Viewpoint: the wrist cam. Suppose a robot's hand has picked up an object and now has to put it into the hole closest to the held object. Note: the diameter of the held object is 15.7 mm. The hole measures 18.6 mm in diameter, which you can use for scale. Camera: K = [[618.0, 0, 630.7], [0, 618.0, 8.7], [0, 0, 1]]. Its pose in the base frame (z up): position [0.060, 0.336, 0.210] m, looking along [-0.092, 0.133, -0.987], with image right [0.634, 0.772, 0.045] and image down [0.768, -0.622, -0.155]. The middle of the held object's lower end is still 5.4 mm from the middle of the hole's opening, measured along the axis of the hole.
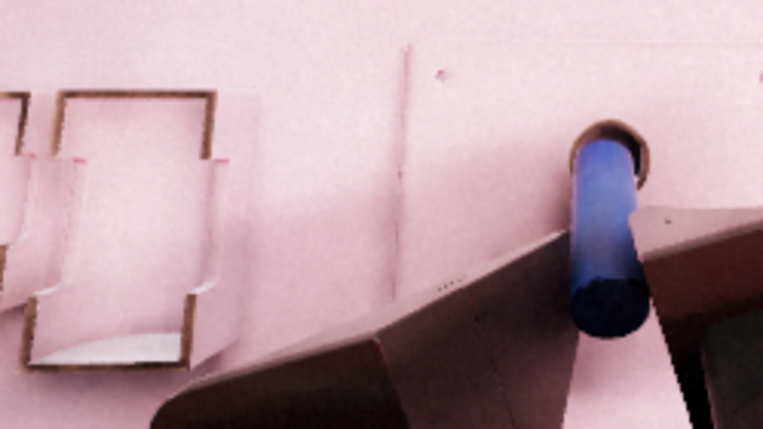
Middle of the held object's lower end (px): (603, 164)
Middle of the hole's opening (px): (609, 160)
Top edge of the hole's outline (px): (609, 125)
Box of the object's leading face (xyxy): [573, 138, 632, 189]
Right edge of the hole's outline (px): (643, 160)
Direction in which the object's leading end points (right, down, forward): [-0.07, -0.32, 0.94]
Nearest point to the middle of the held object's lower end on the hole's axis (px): (609, 162)
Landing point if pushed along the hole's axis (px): (603, 162)

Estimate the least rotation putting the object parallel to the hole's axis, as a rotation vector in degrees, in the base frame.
[-16, -23, 0]

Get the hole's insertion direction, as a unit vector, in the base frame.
[0.00, 0.00, -1.00]

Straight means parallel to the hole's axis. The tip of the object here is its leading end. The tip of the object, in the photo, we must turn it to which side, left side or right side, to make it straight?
right

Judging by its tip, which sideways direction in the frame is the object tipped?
Left

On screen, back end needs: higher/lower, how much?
Higher, 28°

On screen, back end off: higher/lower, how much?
Lower, 28°

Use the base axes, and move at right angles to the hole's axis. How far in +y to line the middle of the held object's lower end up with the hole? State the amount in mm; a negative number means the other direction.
+1.6

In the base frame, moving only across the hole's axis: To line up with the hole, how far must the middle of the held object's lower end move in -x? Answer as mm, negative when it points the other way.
-0.7

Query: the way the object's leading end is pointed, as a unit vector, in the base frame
[-0.38, 0.27, -0.88]

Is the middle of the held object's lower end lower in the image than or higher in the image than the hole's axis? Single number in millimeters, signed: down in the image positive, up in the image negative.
+0.4
